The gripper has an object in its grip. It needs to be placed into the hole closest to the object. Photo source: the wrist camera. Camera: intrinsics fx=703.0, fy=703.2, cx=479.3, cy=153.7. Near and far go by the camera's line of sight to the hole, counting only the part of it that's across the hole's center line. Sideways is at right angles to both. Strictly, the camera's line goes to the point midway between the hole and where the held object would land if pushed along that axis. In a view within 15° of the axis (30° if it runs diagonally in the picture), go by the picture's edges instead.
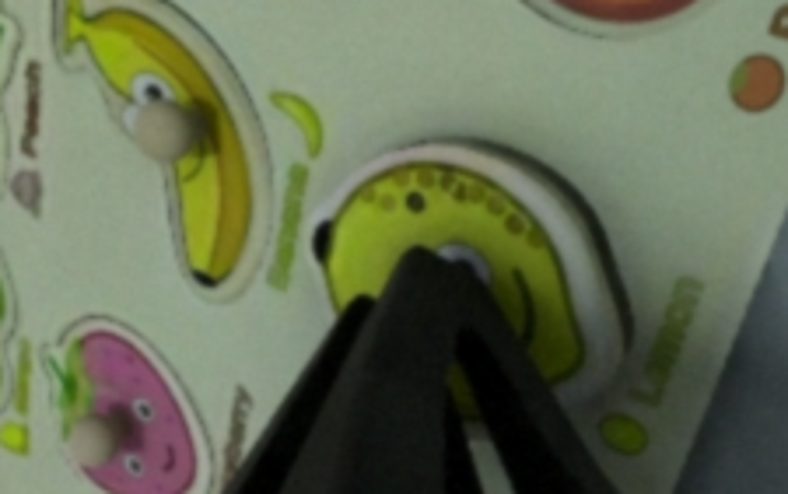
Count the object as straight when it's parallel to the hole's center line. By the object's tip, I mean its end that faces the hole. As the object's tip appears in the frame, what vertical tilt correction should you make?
Tip tilted up
